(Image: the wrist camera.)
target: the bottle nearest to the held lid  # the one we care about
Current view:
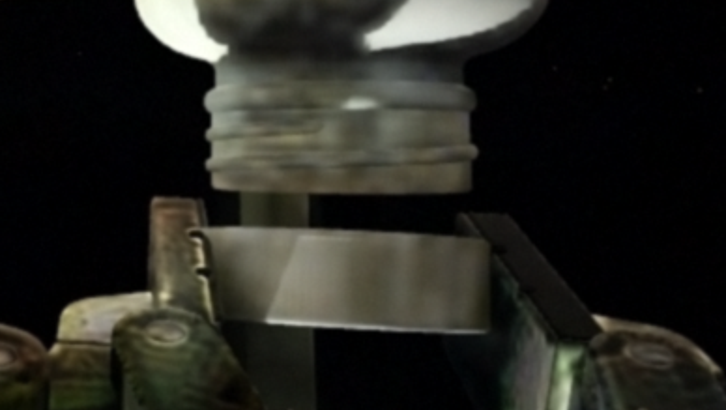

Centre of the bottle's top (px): [338, 189]
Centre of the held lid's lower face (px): [336, 236]
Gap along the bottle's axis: 6 mm
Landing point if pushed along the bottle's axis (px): [334, 189]
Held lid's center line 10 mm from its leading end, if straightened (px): [337, 310]
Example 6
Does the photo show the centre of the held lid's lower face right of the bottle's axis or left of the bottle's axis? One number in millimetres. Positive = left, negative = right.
+1
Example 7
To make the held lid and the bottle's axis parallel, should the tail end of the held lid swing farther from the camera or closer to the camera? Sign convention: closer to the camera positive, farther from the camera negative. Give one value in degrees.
-6.3
